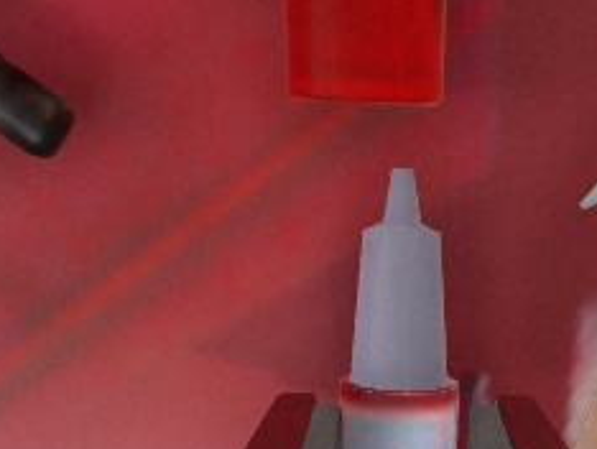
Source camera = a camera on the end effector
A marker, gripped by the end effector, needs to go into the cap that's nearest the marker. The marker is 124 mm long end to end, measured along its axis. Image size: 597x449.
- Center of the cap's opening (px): (365, 101)
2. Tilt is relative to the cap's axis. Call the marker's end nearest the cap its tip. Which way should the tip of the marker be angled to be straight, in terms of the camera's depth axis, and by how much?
Toward the camera, 9°
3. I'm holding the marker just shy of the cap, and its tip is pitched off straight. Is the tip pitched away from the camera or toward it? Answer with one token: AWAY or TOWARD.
AWAY
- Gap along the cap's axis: 6.8 mm
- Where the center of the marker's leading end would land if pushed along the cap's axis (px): (405, 103)
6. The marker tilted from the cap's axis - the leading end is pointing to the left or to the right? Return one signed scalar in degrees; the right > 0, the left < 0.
0
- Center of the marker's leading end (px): (403, 169)
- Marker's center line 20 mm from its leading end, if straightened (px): (397, 339)
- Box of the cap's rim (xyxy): [299, 98, 430, 105]
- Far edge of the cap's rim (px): (366, 101)
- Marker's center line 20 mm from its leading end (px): (398, 345)
